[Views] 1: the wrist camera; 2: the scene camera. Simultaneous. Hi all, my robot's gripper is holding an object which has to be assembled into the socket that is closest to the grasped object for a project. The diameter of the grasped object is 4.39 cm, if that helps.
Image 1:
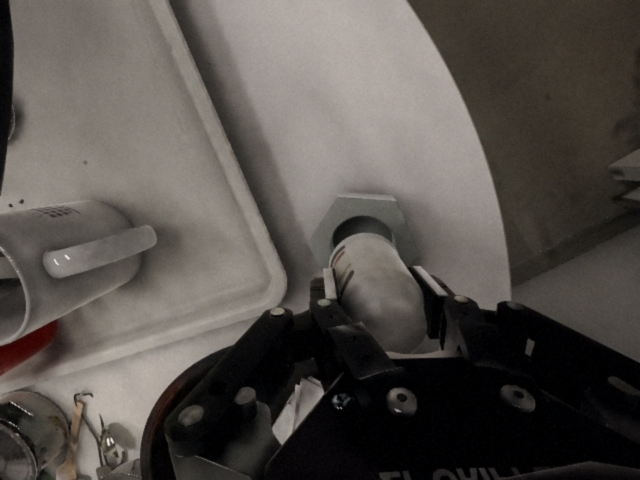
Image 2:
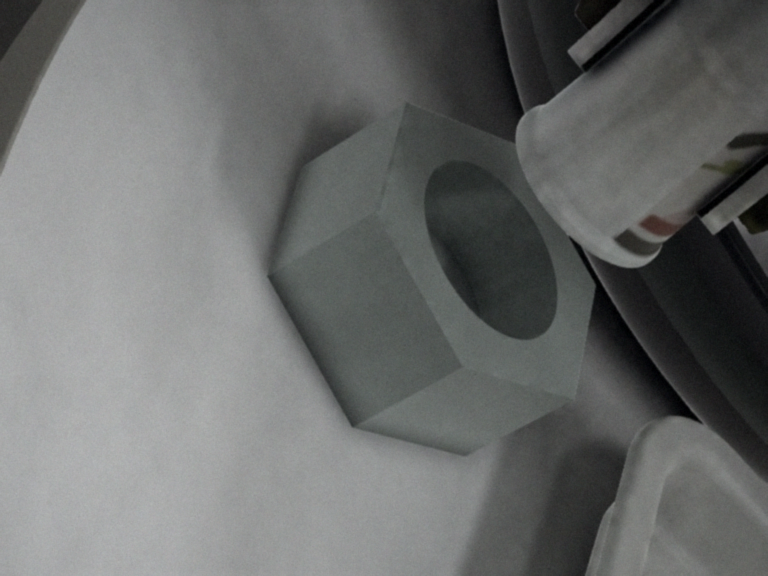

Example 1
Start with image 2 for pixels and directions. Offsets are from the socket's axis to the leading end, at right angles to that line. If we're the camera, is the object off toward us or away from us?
away from us
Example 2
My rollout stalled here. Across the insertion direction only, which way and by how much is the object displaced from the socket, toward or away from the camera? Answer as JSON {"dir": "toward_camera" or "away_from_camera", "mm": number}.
{"dir": "away_from_camera", "mm": 4}
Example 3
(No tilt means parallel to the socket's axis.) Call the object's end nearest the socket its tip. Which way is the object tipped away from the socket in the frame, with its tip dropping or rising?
dropping
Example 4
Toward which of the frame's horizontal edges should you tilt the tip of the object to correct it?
Toward the top edge
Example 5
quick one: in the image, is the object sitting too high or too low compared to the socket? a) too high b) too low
a
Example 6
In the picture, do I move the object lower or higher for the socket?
Move it lower in the picture.
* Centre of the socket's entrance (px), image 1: [362, 247]
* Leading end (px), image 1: [364, 266]
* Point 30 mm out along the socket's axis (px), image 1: [362, 261]
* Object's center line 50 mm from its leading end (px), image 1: [382, 307]
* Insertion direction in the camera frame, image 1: [0.13, -0.25, 0.96]
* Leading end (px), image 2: [584, 190]
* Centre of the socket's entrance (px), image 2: [492, 249]
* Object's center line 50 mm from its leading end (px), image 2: [742, 58]
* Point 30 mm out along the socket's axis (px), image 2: [590, 193]
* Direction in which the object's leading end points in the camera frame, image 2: [-0.65, 0.56, 0.51]
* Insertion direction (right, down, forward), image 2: [-0.72, 0.42, 0.56]
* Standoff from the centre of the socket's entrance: 27 mm
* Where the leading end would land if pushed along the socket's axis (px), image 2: [497, 240]
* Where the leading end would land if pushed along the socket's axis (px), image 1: [363, 253]
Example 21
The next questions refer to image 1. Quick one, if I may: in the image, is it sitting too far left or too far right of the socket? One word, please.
right
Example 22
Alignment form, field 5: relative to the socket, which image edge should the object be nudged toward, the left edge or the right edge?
Left edge
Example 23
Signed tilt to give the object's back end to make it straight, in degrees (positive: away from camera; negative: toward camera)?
-4°
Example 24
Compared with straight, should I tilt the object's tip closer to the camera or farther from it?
Farther from the camera.
